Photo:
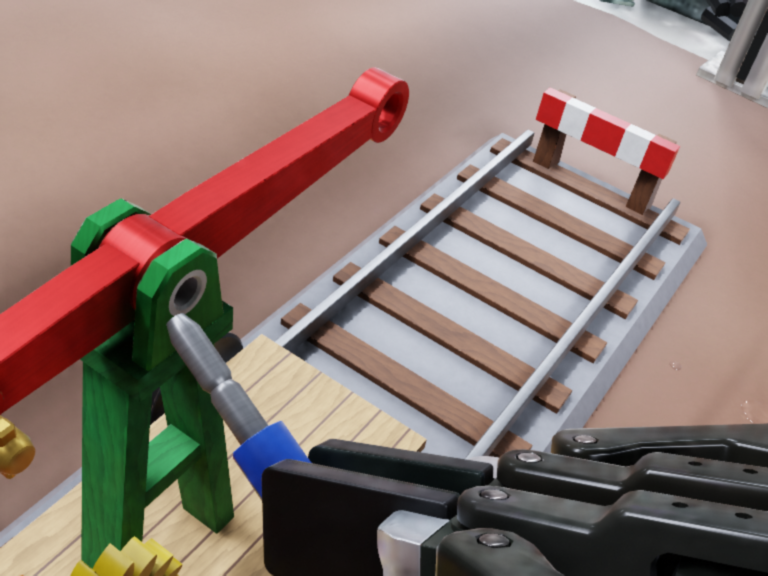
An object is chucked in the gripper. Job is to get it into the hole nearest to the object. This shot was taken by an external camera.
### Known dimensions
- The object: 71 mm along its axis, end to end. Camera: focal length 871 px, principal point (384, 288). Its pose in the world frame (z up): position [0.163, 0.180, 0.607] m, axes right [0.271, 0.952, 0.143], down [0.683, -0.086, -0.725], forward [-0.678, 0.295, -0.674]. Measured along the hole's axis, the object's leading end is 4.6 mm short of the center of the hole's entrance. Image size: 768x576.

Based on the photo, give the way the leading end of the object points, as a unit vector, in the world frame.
[-0.83, -0.43, 0.34]
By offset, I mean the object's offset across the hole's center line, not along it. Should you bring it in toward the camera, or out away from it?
Out away from it
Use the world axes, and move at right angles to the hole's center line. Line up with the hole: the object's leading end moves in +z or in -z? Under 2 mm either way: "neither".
neither
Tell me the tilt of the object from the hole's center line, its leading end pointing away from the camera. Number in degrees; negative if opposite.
-9.7
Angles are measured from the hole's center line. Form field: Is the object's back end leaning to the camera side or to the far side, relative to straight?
The back end leans 9.7° to the far side.
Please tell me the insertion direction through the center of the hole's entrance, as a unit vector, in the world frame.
[-0.77, -0.64, 0.01]
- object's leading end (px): (175, 319)
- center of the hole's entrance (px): (187, 293)
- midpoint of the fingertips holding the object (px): (302, 503)
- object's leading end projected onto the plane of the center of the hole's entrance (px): (159, 309)
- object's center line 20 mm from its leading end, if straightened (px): (246, 366)
